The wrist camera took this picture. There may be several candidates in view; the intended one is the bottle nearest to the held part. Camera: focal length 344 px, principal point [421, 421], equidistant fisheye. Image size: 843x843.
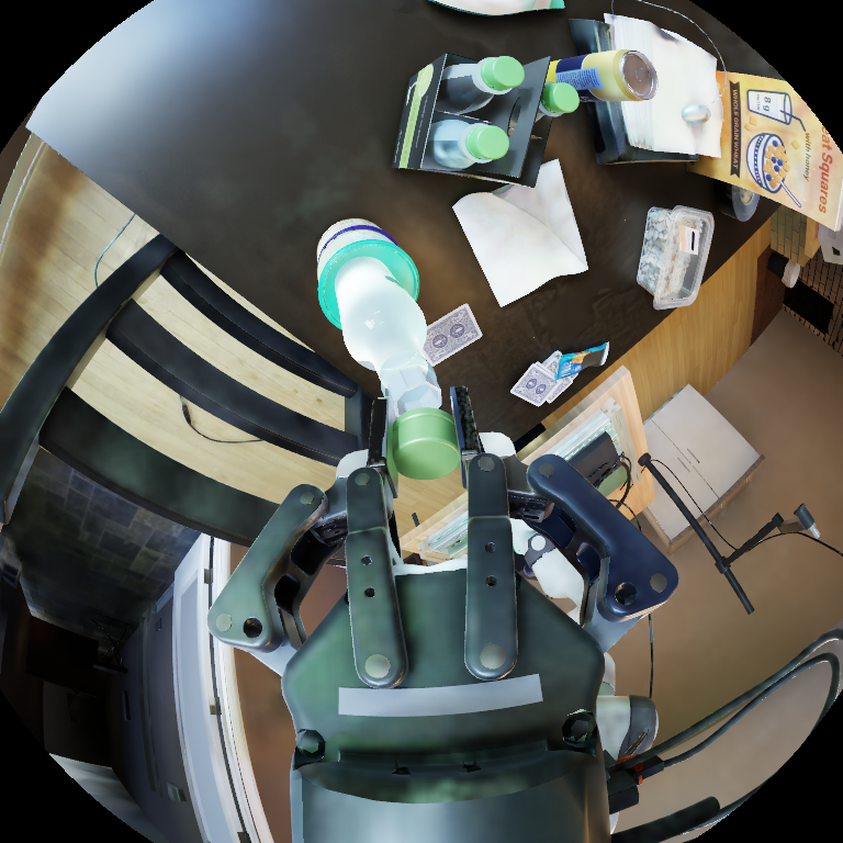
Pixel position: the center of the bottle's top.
[418, 403]
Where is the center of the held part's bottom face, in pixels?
[424, 430]
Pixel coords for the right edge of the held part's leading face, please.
[456, 423]
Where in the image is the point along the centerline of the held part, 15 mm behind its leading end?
[426, 459]
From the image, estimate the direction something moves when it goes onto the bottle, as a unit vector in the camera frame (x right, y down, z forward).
[-0.29, -0.65, 0.70]
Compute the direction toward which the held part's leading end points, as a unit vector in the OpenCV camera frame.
[-0.04, -0.73, 0.68]
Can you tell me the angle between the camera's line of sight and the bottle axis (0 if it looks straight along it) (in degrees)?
42 degrees
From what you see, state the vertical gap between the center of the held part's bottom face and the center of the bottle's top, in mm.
11 mm
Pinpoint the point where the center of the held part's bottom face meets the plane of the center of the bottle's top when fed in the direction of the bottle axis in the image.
[417, 413]
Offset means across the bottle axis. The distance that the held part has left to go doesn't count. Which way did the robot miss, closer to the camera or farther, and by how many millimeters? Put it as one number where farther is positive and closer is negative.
+5 mm
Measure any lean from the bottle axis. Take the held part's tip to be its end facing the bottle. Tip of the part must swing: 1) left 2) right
1
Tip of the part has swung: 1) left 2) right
2
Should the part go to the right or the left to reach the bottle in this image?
The right
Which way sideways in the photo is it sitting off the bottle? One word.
left
